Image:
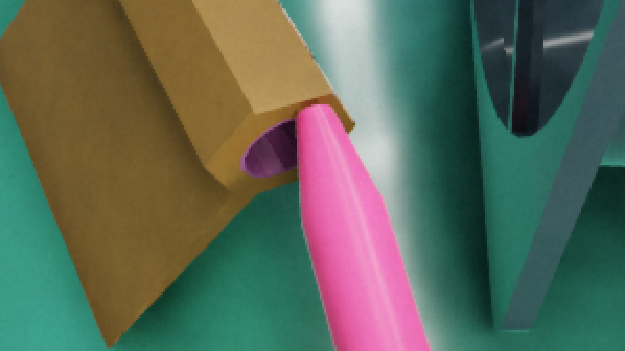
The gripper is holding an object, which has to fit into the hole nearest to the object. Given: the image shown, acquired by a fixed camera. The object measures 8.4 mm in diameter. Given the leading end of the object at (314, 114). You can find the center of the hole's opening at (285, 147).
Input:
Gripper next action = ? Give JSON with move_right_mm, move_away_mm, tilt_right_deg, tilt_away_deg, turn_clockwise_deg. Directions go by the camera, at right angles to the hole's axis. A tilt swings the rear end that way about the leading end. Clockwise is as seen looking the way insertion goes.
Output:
{"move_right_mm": -4.3, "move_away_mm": 4.7, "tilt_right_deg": 12, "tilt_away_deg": -3, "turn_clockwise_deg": 0}
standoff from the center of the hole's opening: 1 mm
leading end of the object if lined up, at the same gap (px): (289, 154)
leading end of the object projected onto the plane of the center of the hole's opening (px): (310, 107)
